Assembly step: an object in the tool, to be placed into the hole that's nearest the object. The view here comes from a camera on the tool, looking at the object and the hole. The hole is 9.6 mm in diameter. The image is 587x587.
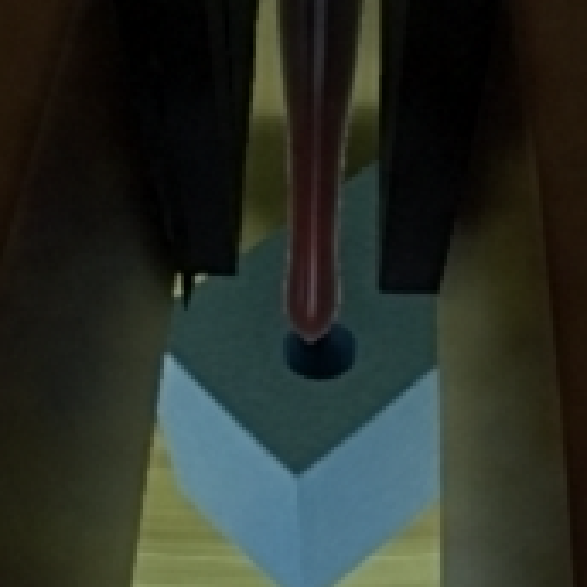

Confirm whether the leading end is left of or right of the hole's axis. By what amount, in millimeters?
Left, 1.0 mm
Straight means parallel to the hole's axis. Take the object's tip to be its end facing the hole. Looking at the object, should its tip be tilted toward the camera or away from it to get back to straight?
away
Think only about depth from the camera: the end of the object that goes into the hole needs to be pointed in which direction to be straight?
Away from the camera
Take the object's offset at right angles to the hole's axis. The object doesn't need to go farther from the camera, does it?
Yes, it does.
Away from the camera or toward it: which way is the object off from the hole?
toward
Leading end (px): (310, 340)
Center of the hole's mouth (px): (319, 349)
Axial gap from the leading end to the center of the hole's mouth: 17.8 mm
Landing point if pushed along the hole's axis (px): (311, 408)
